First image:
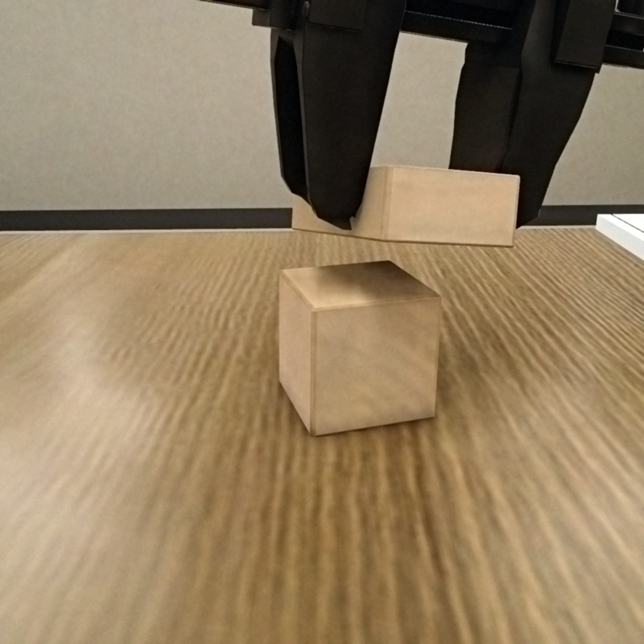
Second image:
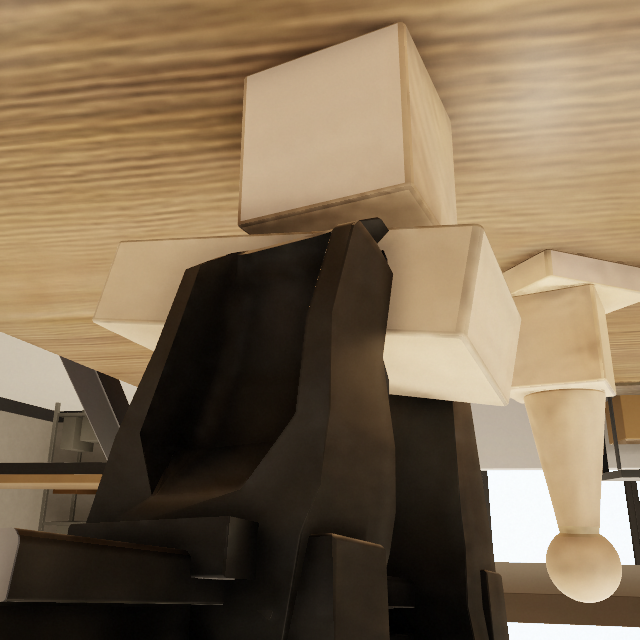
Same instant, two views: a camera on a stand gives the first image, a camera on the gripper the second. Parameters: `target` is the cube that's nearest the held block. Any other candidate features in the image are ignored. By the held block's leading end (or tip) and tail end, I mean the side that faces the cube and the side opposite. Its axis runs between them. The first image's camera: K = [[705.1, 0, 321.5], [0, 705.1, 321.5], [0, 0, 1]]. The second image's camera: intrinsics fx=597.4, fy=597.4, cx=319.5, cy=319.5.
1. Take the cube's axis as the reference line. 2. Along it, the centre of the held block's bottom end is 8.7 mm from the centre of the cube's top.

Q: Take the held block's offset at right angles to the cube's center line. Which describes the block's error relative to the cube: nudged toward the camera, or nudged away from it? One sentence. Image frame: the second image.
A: It's nudged toward the camera.
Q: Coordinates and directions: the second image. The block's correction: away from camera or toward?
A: Away from the camera.
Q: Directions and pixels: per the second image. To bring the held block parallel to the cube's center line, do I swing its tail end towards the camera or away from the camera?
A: Away
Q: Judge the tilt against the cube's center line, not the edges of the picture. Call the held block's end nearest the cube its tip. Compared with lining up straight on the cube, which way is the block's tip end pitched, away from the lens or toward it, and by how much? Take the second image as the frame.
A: Away from the lens, 2°
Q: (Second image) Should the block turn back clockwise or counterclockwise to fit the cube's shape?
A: clockwise
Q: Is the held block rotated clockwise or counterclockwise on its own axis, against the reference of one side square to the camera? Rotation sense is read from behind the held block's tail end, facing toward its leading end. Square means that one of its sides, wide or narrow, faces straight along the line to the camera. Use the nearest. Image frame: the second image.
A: Counterclockwise
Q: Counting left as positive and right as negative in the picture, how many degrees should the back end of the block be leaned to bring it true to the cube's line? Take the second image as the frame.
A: -13°
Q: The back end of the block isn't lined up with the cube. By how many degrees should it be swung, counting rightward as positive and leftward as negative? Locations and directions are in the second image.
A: +13°
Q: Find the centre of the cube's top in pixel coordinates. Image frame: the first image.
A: (355, 281)
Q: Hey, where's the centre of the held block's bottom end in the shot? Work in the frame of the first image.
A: (386, 237)
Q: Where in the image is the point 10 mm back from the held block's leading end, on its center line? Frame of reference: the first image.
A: (390, 193)
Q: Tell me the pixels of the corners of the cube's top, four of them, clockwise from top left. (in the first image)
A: (277, 268), (390, 258), (444, 295), (312, 309)
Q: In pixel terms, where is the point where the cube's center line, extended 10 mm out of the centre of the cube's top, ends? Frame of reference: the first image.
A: (356, 238)
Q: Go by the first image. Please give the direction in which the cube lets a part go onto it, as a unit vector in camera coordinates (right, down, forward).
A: [0.01, 0.93, 0.35]
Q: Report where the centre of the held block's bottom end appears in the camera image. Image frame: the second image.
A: (313, 277)
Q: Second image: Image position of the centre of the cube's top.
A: (354, 244)
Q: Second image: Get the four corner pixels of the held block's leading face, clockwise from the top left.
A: (117, 239), (481, 221), (526, 318), (219, 309)
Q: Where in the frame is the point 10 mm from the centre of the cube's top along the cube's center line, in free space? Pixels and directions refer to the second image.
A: (354, 298)
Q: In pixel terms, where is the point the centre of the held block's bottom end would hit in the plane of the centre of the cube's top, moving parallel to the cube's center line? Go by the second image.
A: (314, 227)
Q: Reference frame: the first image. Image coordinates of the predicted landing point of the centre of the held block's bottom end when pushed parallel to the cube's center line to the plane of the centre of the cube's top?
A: (385, 273)
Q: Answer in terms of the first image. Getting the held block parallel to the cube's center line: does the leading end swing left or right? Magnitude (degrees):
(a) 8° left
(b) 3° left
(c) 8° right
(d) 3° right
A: d
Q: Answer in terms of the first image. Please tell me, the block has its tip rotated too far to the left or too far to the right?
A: Too far to the left.
